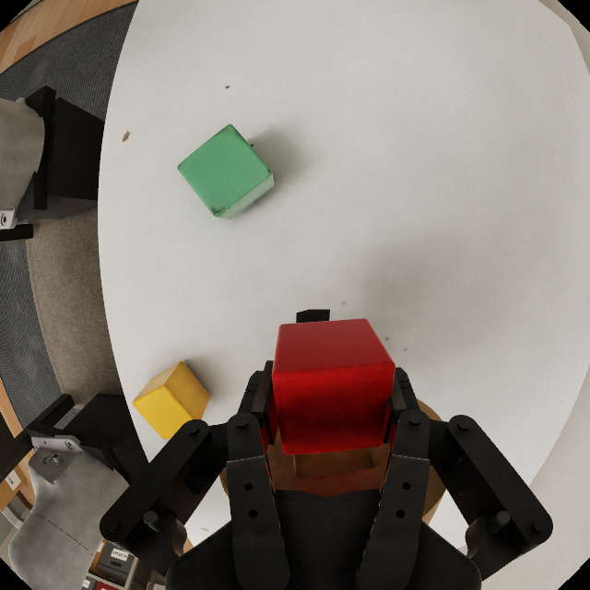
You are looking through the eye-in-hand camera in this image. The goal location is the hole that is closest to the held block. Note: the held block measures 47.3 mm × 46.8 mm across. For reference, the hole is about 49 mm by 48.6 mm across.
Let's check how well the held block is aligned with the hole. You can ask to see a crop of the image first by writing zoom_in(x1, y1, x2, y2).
zoom_in(230, 270, 450, 490)
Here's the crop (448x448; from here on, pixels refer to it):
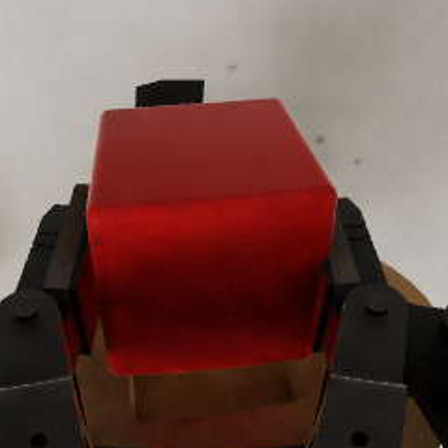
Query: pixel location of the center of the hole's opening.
(217, 345)
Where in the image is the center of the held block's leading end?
(203, 305)
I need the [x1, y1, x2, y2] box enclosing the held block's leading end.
[110, 243, 313, 379]
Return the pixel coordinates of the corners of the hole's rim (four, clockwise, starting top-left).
(125, 300), (280, 281), (331, 393), (131, 422)
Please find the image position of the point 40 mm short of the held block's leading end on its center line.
(202, 173)
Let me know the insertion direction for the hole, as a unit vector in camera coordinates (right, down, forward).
[0.08, 0.97, 0.23]
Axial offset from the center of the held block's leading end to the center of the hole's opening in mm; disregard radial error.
15.2 mm
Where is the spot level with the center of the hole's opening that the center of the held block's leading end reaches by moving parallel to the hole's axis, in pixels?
(204, 346)
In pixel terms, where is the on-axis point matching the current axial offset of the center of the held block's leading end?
(217, 304)
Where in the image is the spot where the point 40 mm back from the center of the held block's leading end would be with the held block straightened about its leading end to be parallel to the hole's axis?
(200, 167)
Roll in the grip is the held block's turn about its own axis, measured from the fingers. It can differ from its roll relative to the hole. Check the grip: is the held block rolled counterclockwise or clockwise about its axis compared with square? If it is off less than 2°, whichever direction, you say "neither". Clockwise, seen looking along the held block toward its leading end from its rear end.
Counterclockwise
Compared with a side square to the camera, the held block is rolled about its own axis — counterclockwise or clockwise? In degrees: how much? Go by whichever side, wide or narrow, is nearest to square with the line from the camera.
Counterclockwise, 6°
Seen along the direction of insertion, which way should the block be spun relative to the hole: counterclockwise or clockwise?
It should be spun counterclockwise.
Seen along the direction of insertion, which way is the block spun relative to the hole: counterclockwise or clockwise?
It's spun clockwise.
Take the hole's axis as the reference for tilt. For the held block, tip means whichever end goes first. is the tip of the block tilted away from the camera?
yes
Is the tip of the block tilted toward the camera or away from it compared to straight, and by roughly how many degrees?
Away from the camera, 4°
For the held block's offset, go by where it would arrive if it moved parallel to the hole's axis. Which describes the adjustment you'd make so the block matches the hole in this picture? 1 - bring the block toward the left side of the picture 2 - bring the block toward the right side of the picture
2
